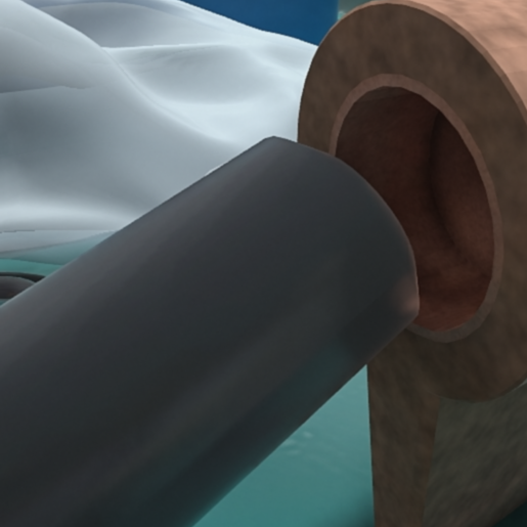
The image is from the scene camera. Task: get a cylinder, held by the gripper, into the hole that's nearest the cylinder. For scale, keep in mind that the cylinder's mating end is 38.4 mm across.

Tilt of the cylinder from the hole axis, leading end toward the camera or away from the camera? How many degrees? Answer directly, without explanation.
toward, 11 degrees
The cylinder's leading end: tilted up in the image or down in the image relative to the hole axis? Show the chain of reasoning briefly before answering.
Leading end at (361, 216)
50 mm back along its center line: (84, 430)
If it were straight, that would be at (18, 315)
The difference has a component of 134.6 px down in the image
At about 7.73 px/mm, that's 134.6 / 7.73 = 17.4 mm
Its rear end leans asin(17.4 / 50) = 20° that way, so its leading end points up in the image
=> up
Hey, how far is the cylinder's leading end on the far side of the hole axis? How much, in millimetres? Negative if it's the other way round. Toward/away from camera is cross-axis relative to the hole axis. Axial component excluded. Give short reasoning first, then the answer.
Leading end at (361, 216), hole at (405, 213)
Gap along the axis ≈ 7.2 mm
Pushed straight in, it lands at (395, 206)
Its miss has a component of 8.1 px away from the camera
Scale that way ≈ 3.3 px/mm
Offset = 8.1 / 3.3 = 2.5 mm
=> 2.5
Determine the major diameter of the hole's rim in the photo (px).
253 px
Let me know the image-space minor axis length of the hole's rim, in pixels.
146 px
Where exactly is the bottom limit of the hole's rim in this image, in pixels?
(442, 332)
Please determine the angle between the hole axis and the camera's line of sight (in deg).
55 degrees
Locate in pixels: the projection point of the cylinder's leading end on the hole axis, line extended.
(371, 223)
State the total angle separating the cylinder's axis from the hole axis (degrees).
23 degrees
